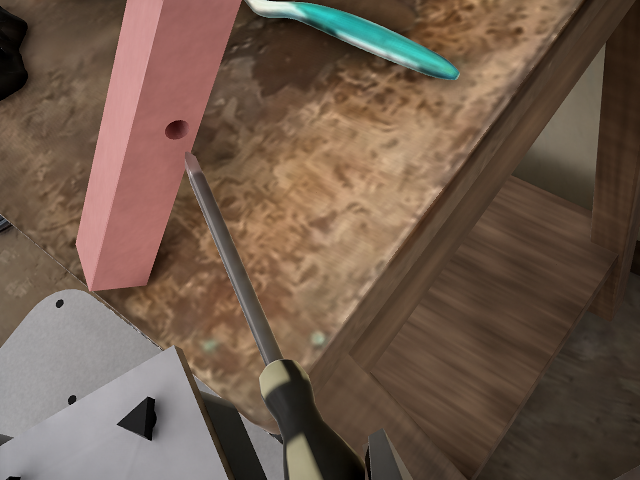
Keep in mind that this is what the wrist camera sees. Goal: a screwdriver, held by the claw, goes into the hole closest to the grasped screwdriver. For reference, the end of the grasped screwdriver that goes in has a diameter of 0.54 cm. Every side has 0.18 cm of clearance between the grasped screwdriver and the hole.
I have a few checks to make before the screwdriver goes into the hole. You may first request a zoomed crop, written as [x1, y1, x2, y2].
[120, 90, 230, 200]
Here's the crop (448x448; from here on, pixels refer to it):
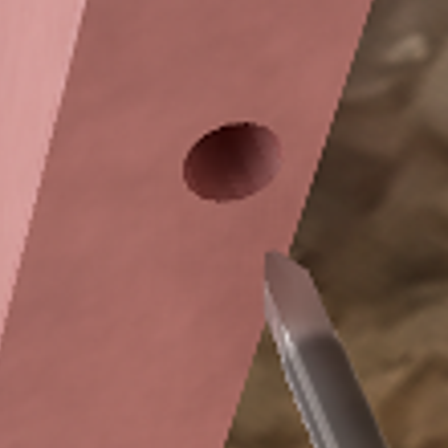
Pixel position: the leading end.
(270, 254)
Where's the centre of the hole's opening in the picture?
(233, 162)
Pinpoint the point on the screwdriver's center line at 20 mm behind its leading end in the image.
(335, 409)
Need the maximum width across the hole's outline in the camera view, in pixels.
104 px
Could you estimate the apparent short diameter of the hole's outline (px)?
74 px
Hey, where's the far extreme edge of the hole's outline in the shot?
(248, 197)
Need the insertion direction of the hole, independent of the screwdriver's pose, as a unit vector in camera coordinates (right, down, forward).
[-0.41, -0.75, 0.53]
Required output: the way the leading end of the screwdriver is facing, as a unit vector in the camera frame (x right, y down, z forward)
[-0.38, -0.71, 0.60]
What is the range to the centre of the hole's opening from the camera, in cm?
24.6 cm
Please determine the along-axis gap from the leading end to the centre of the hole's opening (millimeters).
8.5 mm
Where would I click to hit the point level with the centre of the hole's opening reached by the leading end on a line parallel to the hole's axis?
(240, 188)
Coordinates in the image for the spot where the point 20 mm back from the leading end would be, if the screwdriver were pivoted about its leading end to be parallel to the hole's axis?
(344, 420)
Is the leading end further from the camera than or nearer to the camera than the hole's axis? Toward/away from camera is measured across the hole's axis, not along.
Further
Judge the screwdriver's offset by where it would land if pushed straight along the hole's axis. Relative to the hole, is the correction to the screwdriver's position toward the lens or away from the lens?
Toward the lens
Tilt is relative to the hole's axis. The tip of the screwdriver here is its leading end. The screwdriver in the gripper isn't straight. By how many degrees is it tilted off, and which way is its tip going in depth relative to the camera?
4.8°, tip away from the camera
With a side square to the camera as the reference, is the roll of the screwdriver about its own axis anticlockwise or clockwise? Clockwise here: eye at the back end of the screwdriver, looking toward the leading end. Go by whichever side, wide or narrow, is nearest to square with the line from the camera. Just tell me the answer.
Clockwise
